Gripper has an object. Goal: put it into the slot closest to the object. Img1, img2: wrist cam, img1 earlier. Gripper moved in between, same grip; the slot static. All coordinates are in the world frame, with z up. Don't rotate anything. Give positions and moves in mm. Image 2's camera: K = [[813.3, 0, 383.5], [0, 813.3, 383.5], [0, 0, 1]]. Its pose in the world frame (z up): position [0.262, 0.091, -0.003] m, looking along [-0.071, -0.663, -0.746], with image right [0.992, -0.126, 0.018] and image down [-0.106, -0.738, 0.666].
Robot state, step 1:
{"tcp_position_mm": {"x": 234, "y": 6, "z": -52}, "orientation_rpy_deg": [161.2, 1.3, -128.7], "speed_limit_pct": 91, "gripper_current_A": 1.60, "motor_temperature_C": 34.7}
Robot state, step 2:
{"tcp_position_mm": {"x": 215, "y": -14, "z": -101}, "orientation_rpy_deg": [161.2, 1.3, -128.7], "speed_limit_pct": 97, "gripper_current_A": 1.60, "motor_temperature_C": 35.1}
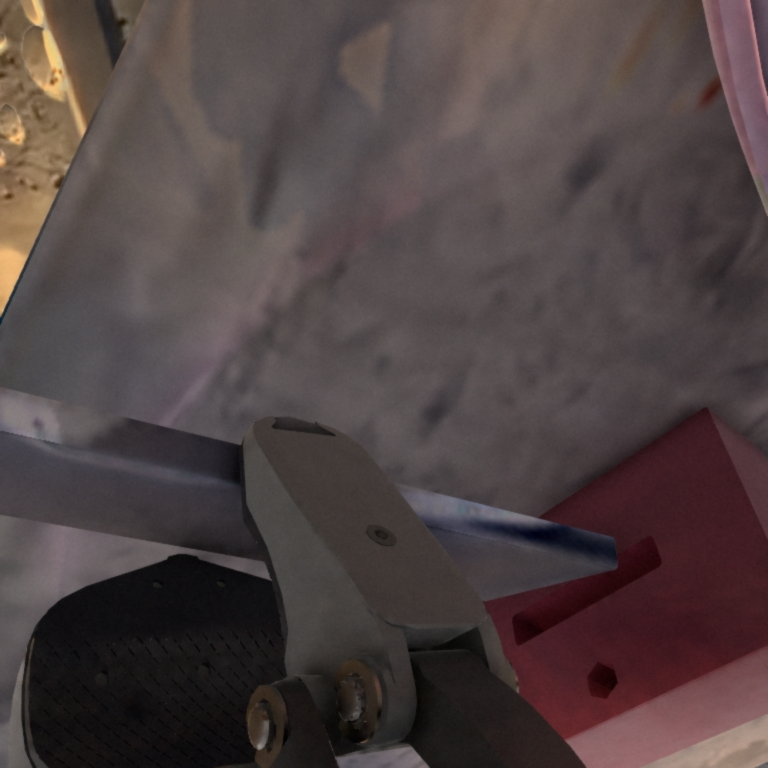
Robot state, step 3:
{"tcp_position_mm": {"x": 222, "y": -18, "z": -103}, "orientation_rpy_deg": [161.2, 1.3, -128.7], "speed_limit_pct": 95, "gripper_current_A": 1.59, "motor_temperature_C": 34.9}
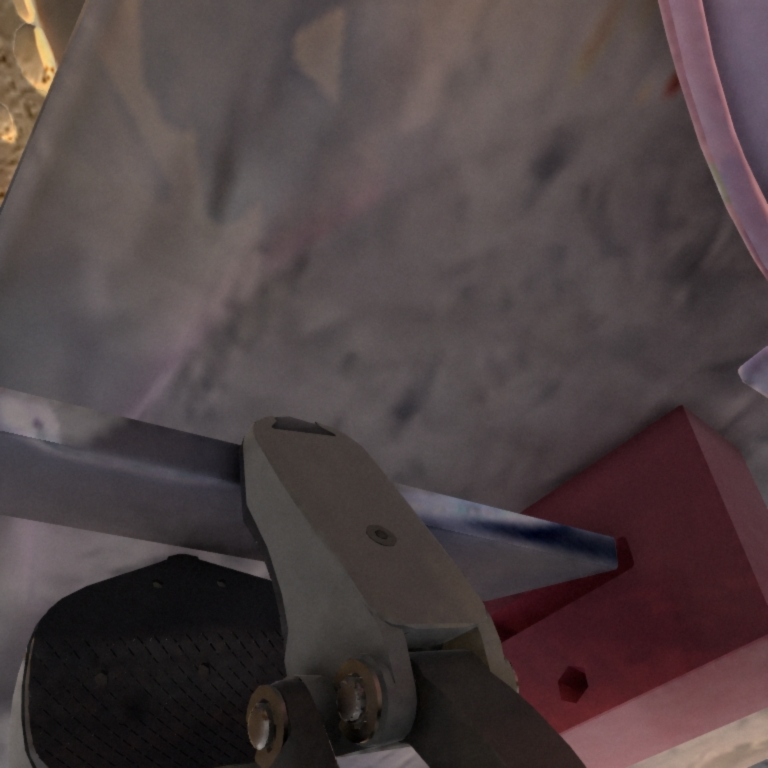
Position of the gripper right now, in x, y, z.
{"x": 222, "y": -18, "z": -103}
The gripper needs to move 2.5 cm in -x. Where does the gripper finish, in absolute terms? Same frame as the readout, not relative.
{"x": 197, "y": -18, "z": -103}
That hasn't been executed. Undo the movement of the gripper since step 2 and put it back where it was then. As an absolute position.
{"x": 215, "y": -14, "z": -101}
